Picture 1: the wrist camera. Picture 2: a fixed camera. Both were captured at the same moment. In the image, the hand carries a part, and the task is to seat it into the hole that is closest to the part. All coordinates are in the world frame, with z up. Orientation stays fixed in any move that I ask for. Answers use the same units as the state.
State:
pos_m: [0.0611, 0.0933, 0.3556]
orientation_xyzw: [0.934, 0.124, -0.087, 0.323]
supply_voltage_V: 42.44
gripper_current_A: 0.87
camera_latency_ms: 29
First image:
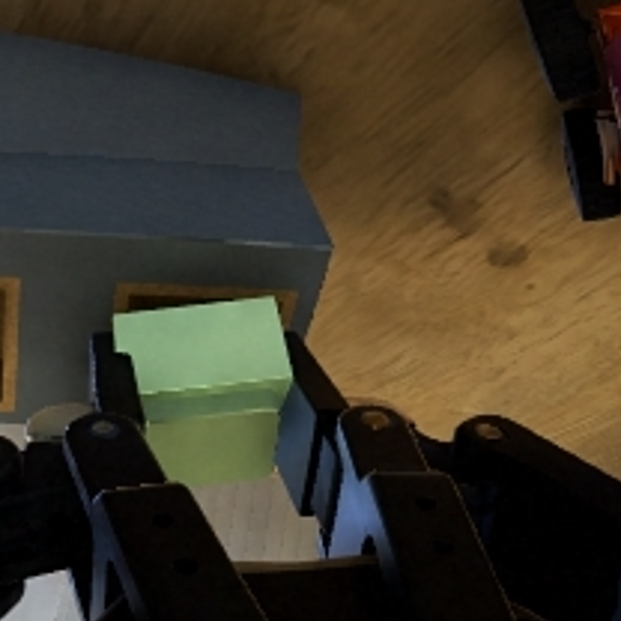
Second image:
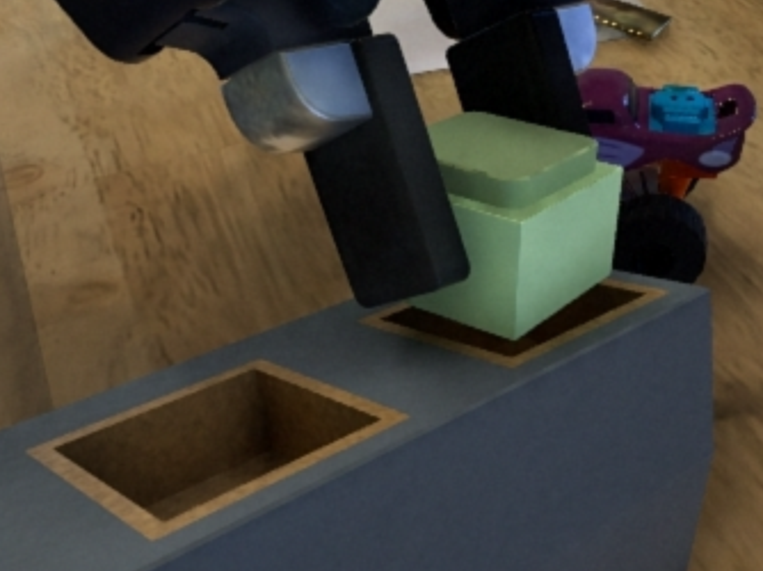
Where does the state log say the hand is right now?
[0.0611, 0.0933, 0.3556]
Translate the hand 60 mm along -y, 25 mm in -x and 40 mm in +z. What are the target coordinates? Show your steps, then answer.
Now at [0.0611, 0.0933, 0.3556]
Move by [-0.0250, -0.0600, 0.0400]
x: 0.0611 - 0.0250 = 0.0361
y: 0.0933 - 0.0600 = 0.0333
z: 0.3556 + 0.0400 = 0.3956
=> [0.0361, 0.0333, 0.3956]
